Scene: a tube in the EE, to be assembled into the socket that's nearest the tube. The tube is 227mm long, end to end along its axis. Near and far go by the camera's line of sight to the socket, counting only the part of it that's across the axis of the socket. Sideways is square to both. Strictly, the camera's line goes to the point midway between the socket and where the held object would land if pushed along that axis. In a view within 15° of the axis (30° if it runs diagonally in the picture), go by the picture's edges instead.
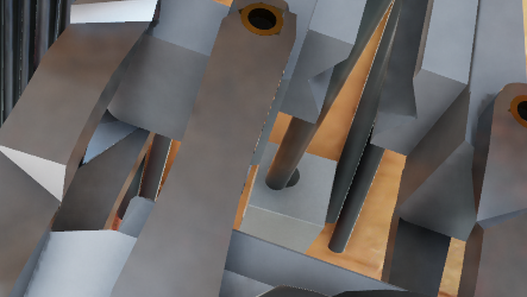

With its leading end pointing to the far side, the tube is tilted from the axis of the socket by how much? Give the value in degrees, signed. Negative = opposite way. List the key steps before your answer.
Leading end at (275, 180)
50 mm back along its center line: (296, 140)
If it were straight, that would be at (298, 128)
The difference has a component of 11.5 px to the near side
At about 1.94 px/mm, that's 11.5 / 1.94 = 5.9 mm
Its back end leans asin(5.9 / 50) = 7° that way, so its leading end points to the far side
Answer: 7
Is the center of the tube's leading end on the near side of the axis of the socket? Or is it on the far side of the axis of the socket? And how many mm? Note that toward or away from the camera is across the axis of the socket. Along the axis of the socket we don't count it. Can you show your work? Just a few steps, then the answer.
Leading end at (275, 180), socket at (283, 173)
Gap along the axis ≈ 4.4 mm
Pushed straight in, it lands at (274, 184)
Its miss has a component of 13.9 px to the near side
Scale that way ≈ 1.65 px/mm
Offset = 13.9 / 1.65 = 8.4 mm
Answer: Near side, 8.4 mm
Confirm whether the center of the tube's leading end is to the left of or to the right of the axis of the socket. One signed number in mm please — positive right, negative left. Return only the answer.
-2.4
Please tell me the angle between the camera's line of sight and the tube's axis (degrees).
23°
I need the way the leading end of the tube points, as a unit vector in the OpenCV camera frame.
[-0.10, 0.30, 0.95]
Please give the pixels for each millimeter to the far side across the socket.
1.6
